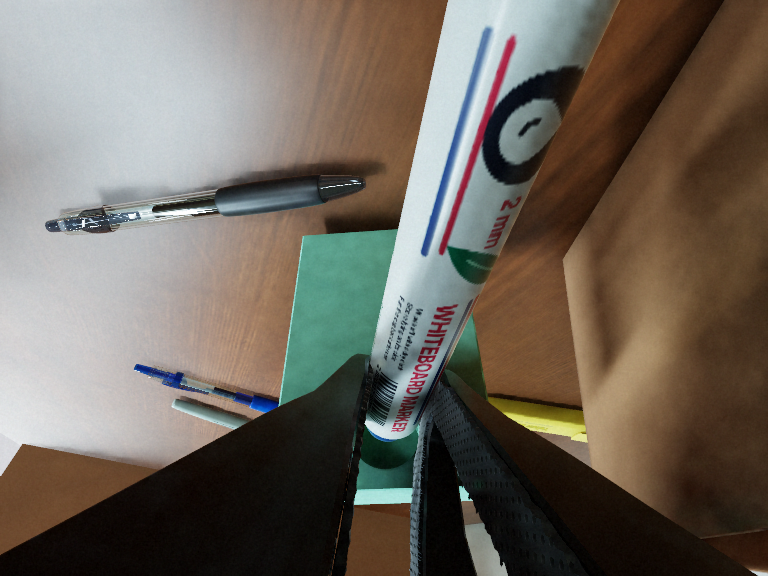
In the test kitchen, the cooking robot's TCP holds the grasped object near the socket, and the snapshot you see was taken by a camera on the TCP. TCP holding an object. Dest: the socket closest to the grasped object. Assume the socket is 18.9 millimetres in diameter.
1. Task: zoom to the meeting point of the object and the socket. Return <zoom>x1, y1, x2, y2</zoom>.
<zoom>250, 300, 480, 530</zoom>
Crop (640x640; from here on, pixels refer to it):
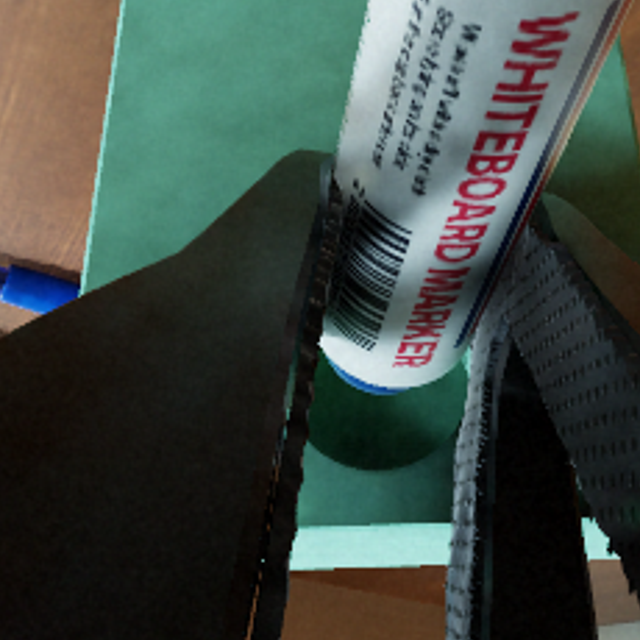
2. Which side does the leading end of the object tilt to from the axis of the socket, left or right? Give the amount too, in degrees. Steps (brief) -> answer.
Leading end at (379, 339)
30 mm back along its center line: (432, 184)
If it were straight, that would be at (351, 209)
The difference has a component of 86.0 px right
At about 12.73 px/mm, that's 86.0 / 12.73 = 6.8 mm
Its rear end leans asin(6.8 / 30) = 13° that way, so its leading end points left
So: left, 13 degrees
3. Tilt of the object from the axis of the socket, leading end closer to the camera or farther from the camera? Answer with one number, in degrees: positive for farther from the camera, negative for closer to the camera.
-2
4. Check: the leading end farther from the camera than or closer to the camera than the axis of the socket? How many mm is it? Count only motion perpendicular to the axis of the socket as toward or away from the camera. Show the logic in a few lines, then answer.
Leading end at (379, 339), socket at (377, 369)
Gap along the axis ≈ 1.5 mm
Pushed straight in, it lands at (381, 344)
Its miss has a component of 23.6 px farther from the camera
Scale that way ≈ 10.08 px/mm
Offset = 23.6 / 10.08 = 2.3 mm
So: farther, 2.3 mm
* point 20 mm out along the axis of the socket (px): (359, 295)
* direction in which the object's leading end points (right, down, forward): [-0.14, 0.65, 0.74]
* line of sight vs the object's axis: 24 degrees
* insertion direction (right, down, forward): [0.08, 0.60, 0.80]
